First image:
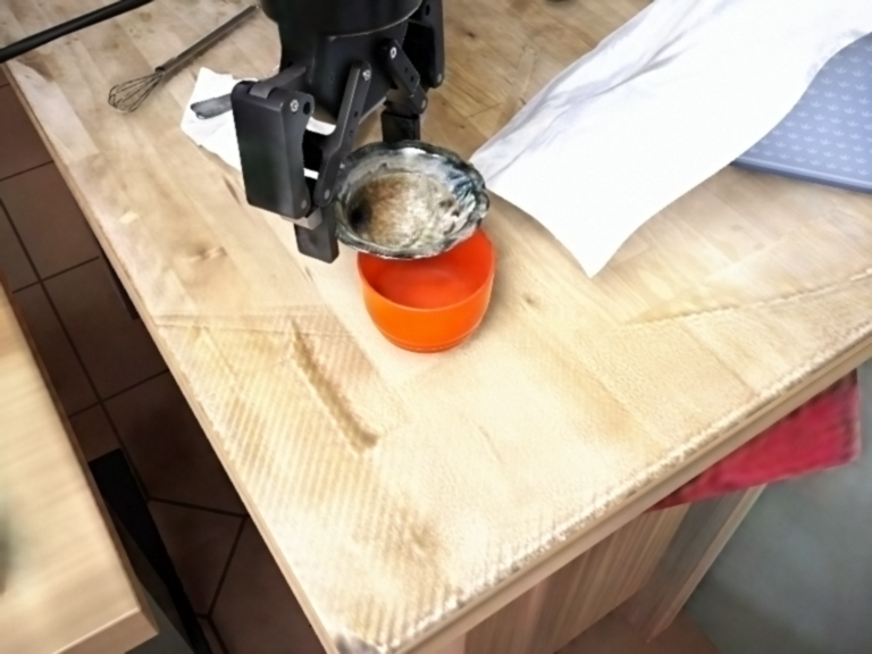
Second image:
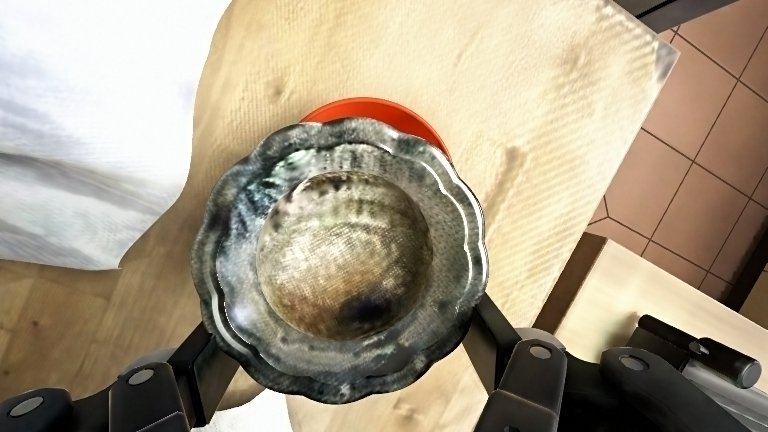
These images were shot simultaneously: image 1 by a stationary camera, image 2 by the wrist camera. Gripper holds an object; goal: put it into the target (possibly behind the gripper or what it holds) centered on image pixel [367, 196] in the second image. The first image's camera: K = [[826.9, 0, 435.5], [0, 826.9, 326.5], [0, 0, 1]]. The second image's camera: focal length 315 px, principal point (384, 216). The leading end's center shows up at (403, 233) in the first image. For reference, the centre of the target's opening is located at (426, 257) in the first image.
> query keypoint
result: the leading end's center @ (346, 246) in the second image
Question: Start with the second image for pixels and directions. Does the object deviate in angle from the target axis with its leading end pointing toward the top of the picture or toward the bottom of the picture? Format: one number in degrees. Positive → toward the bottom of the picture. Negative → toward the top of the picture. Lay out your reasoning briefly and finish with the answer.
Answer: Leading end at (346, 246)
20 mm back along its center line: (347, 260)
If it were straight, that would be at (349, 261)
The difference has a component of 0.9 px toward the top of the picture
At about 2.9 px/mm, that's 0.9 / 2.9 = 0.3 mm
Its tail end leans asin(0.3 / 20) = 1° that way, so its leading end points toward the bottom of the picture
So: +1
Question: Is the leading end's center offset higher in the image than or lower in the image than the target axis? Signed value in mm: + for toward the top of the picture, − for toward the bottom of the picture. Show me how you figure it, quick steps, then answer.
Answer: Leading end at (346, 246), target at (367, 196)
Gap along the axis ≈ 0.7 mm
Pushed straight in, it lands at (346, 245)
Its miss has a component of 48.8 px toward the bottom of the picture
Scale that way ≈ 2.5 px/mm
Offset = 48.8 / 2.5 = 19.5 mm
So: -19.5
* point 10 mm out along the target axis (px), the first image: (426, 244)
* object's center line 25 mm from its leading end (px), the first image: (403, 199)
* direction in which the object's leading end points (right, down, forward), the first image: [-0.03, 0.63, 0.78]
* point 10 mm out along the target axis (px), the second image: (370, 199)
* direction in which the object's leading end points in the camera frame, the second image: [-0.14, -0.14, 0.98]
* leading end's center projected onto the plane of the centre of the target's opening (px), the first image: (403, 234)
